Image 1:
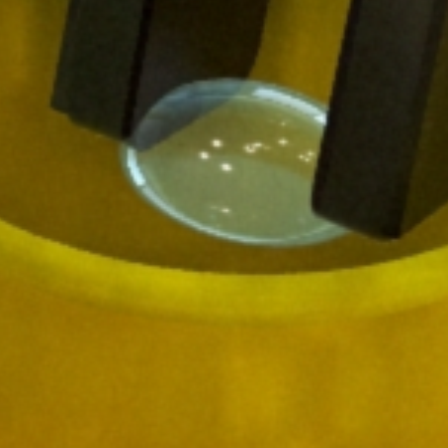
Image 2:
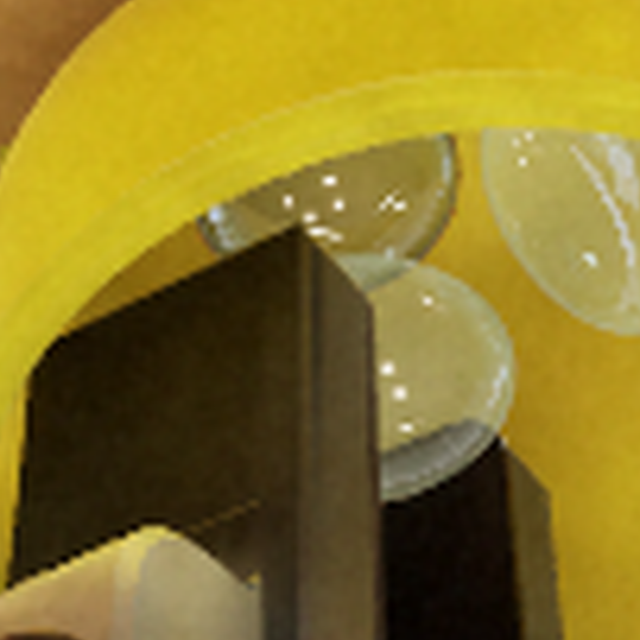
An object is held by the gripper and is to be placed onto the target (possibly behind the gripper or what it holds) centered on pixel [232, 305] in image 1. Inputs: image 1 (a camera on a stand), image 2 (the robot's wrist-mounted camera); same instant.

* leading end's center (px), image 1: (244, 196)
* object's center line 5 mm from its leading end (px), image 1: (255, 140)
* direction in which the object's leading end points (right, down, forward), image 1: [-0.20, 0.87, 0.46]
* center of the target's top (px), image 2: (342, 240)
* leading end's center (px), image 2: (357, 348)
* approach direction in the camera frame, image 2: [-0.19, -0.54, 0.82]
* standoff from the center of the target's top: 10 mm
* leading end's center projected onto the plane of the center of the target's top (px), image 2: (331, 245)
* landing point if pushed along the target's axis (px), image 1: (239, 301)
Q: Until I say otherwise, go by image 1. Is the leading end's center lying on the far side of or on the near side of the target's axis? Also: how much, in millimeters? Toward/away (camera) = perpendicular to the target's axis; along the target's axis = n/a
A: far side, 1 mm
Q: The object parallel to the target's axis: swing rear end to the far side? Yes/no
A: no
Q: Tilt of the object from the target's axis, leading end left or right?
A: left
